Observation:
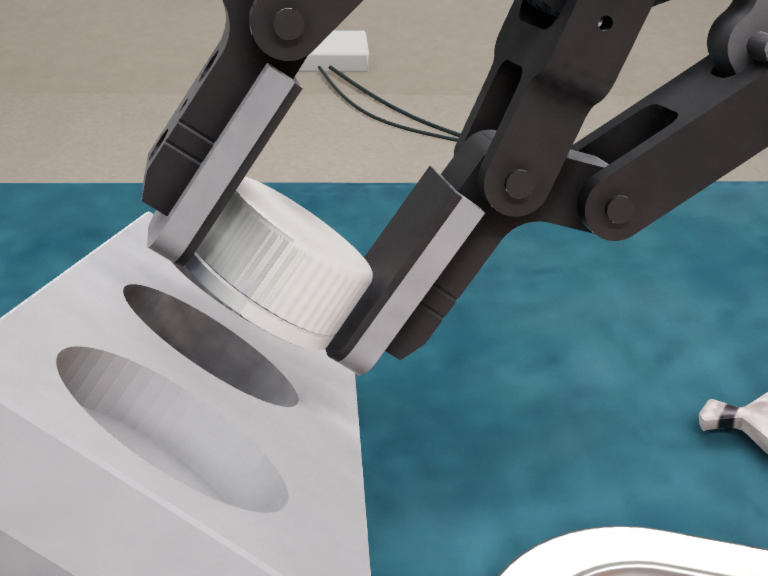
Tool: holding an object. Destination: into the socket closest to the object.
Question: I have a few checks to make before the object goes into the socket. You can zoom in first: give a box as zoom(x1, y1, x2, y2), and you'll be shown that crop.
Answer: zoom(10, 180, 330, 500)
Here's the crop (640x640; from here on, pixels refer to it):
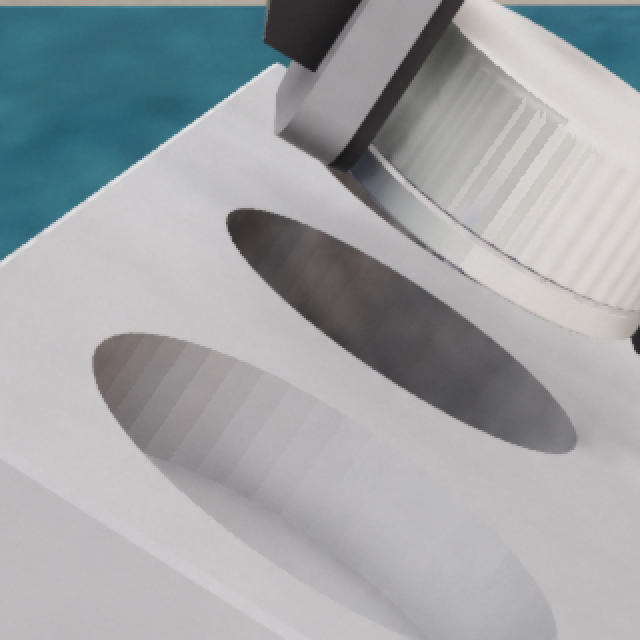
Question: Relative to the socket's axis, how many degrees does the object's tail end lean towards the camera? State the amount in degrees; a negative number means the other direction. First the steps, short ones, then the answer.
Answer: If it were straight, the object would be seen about 80° from end-on
It's seen about 76° from end-on
Its tail end leans 80 - 76 = 4° towards the camera, so its leading end points away from the camera
Answer: 4
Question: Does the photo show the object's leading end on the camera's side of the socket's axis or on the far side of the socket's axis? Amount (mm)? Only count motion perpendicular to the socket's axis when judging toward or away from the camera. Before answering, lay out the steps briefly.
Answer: Leading end at (485, 232), socket at (405, 328)
Gap along the axis ≈ 12.3 mm
Pushed straight in, it lands at (410, 341)
Its miss has a component of 7.7 px towards the camera
Scale that way ≈ 2.49 px/mm
Offset = 7.7 / 2.49 = 3.1 mm
Answer: 3.1 mm to the camera's side
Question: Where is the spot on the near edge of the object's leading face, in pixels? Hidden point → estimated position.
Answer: (459, 271)
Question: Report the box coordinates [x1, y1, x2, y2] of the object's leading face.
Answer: [333, 127, 633, 342]
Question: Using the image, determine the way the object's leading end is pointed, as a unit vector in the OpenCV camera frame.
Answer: [-0.57, 0.80, 0.18]
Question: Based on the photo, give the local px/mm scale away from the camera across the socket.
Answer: 2.5
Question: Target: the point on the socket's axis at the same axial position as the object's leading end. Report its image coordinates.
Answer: (479, 220)
